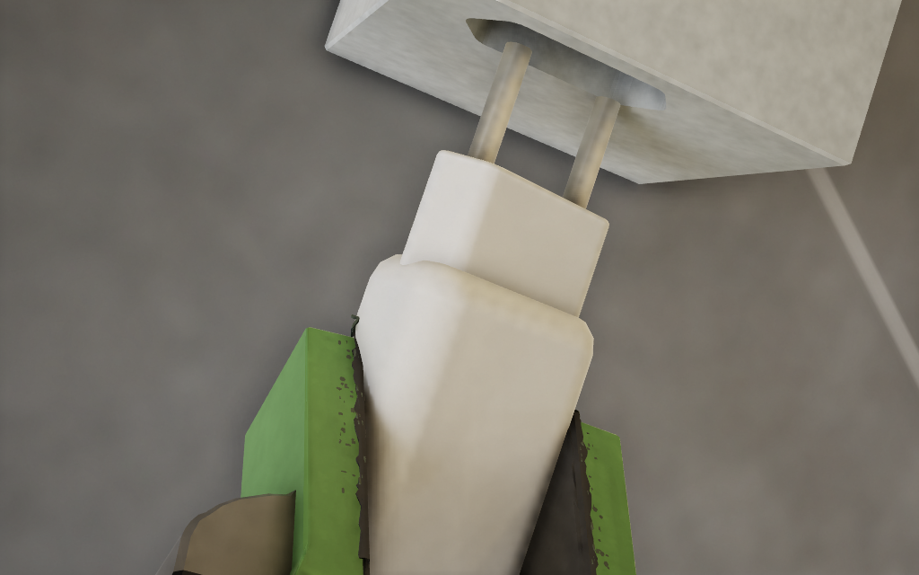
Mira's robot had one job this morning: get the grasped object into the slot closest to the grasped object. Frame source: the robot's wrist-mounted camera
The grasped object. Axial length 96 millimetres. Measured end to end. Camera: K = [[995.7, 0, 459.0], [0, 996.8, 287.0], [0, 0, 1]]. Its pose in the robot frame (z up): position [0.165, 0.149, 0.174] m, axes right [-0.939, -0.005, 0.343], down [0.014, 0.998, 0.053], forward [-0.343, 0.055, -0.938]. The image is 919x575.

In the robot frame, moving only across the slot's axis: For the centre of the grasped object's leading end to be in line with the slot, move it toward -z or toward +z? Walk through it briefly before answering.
Move to the right ≈ 0.1 mm, along [-0.88, 0.31, 0.37]
Move away from the viewer ≈ -3.5 mm, along [-0.35, 0.12, -0.93]
z: 0.1 × 0.37 + -3.5 × -0.93 = 3.3 mm
Answer: +z
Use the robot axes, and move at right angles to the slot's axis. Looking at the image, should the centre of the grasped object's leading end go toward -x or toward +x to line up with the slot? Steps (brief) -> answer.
Move to the right ≈ 0.1 mm, along [-0.88, 0.31, 0.37]
Move away from the viewer ≈ -3.5 mm, along [-0.35, 0.12, -0.93]
x: 0.1 × -0.88 + -3.5 × -0.35 = 1.1 mm
Answer: +x
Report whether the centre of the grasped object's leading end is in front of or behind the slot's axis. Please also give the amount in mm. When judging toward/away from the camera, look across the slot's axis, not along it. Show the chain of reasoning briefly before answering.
Leading end at (565, 75), slot at (569, 66)
Gap along the axis ≈ 0.4 mm
Pushed straight in, it lands at (566, 73)
Its miss has a component of 7.4 px away from the viewer
Scale that way ≈ 2.14 px/mm
Offset = 7.4 / 2.14 = 3.5 mm
Answer: 3.5 mm behind
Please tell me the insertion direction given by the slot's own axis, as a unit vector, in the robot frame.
[-0.33, -0.94, 0.00]
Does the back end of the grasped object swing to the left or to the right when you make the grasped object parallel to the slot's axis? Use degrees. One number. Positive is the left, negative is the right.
0
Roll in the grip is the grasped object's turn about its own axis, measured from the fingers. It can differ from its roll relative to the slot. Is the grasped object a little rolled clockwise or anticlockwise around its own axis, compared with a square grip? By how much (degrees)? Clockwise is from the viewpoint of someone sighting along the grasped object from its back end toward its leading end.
15 deg clockwise
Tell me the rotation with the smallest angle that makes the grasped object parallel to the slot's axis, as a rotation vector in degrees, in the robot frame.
[0, 0, 0]
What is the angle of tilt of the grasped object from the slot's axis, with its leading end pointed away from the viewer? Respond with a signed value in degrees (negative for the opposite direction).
0
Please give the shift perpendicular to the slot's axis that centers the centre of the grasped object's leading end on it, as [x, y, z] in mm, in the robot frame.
[1.1, -0.4, 3.3]
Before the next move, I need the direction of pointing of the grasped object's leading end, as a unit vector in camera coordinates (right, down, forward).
[0.32, -0.94, 0.06]
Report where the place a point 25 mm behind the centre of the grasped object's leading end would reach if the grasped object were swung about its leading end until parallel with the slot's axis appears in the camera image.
(510, 240)
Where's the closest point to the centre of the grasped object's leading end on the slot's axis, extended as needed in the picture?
(568, 68)
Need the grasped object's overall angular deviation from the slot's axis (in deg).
0
